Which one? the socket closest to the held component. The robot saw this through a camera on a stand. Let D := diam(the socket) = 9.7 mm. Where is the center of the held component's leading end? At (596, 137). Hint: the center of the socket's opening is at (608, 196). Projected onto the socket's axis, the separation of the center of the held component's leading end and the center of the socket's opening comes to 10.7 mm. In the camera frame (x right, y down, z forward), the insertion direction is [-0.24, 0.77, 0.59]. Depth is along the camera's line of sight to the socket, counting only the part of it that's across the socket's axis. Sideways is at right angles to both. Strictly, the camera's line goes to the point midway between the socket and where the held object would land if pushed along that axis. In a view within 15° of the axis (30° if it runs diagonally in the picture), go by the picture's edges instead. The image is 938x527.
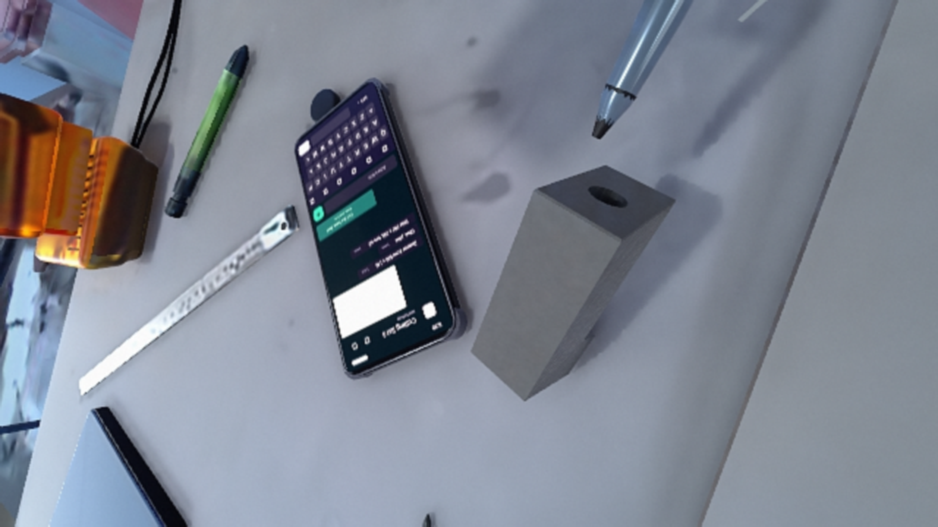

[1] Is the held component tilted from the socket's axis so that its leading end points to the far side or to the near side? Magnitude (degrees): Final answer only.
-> near side, 11°

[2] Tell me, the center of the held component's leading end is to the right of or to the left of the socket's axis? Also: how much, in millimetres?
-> left, 8 mm

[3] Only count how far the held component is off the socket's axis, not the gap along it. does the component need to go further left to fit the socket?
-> no
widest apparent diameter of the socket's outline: 43 px
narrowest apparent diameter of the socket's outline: 14 px
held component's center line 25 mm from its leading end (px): (661, 14)
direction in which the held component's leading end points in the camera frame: [-0.36, 0.82, 0.45]
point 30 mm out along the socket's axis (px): (682, 56)
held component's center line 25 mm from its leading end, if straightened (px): (655, 7)
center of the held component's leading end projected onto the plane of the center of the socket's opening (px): (576, 180)
